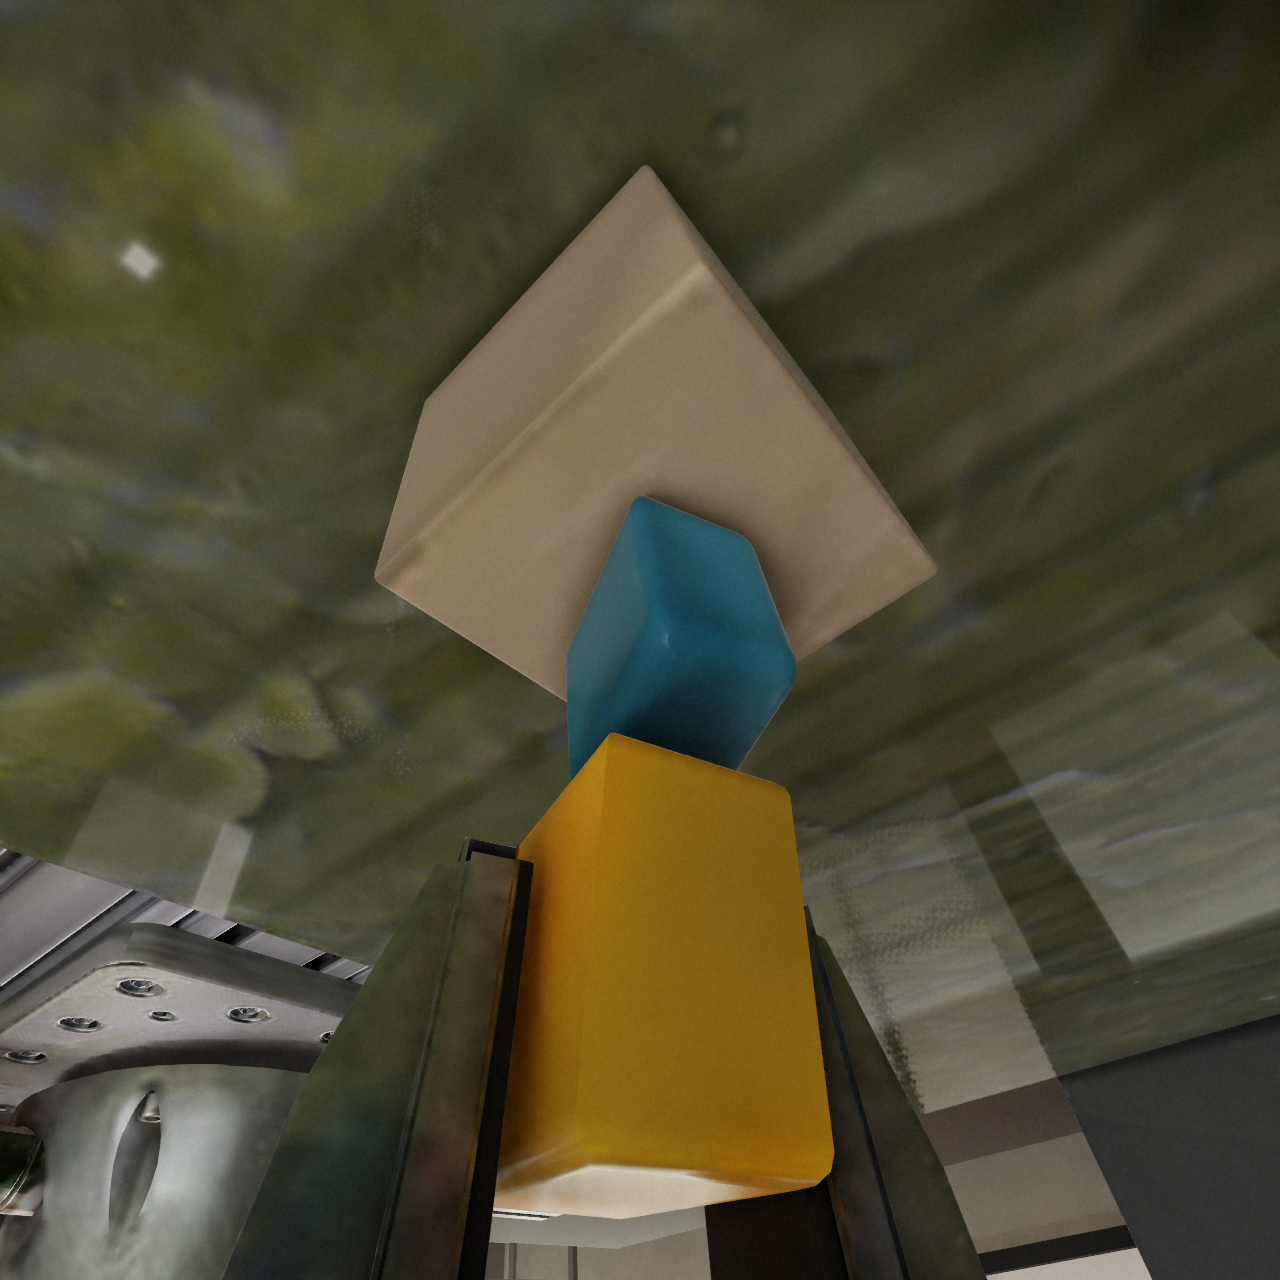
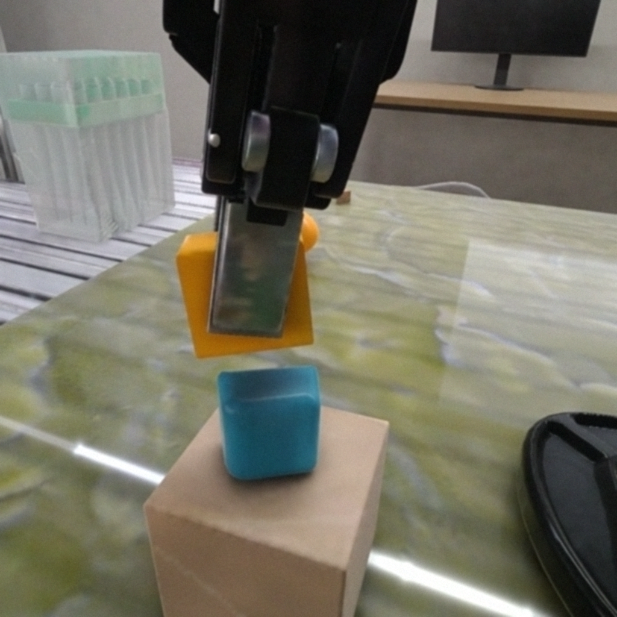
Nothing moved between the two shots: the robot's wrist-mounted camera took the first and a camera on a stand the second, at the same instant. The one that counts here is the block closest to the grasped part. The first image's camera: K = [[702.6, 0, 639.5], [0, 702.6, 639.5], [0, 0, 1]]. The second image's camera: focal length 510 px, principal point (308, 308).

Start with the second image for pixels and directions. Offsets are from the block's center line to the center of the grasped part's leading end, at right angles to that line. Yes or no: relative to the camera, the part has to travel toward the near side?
Yes
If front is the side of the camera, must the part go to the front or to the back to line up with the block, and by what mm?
To the front, 7.6 mm.
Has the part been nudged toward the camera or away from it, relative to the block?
Away from it
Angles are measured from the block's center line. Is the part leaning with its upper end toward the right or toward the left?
Its upper end is leaning toward the left.
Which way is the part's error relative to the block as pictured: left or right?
Left
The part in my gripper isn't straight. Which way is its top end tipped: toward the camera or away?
Away from the camera.
